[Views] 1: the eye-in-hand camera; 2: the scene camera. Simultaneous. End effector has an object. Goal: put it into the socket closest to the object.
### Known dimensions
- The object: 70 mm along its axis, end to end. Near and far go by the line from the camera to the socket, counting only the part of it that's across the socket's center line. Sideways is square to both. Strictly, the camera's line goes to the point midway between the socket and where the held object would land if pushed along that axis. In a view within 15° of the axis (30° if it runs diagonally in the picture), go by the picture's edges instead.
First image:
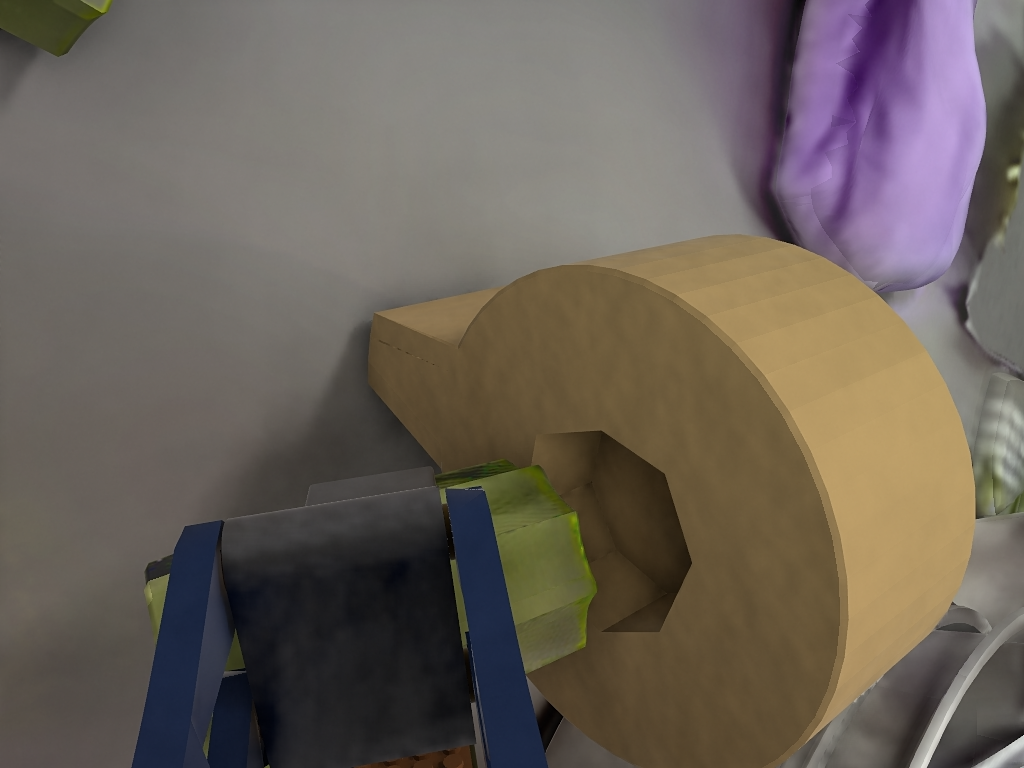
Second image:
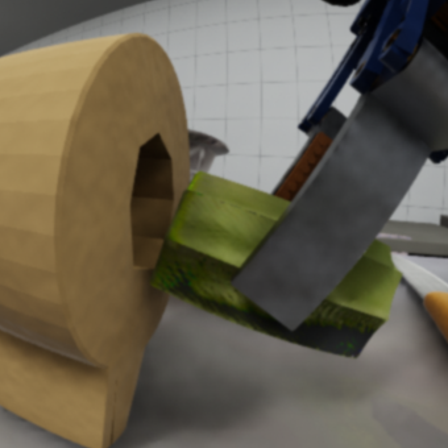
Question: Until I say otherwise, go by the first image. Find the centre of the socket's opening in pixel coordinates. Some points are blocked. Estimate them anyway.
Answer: (598, 529)

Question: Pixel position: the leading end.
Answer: (549, 546)

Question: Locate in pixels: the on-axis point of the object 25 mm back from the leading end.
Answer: (427, 588)

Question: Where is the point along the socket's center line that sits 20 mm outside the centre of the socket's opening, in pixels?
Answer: (519, 566)

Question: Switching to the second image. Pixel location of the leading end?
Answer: (174, 229)

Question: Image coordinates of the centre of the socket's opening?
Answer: (155, 204)

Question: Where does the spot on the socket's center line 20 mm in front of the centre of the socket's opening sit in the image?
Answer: (221, 210)

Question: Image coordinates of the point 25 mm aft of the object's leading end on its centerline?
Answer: (249, 258)

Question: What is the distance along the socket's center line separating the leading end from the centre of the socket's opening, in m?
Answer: 0.0056

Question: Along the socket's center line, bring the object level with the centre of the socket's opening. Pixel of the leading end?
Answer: (157, 227)

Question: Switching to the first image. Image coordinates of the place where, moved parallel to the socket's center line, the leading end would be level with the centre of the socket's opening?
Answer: (570, 537)

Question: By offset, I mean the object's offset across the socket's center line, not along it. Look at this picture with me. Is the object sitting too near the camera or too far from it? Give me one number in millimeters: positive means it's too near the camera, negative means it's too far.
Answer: -8.7 mm

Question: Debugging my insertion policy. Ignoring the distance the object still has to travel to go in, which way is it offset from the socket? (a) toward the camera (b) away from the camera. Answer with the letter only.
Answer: b

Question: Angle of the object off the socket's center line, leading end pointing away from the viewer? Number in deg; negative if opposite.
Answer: -16

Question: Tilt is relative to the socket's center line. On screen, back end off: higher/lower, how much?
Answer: Higher, 6°

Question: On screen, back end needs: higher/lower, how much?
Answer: Lower, 6°
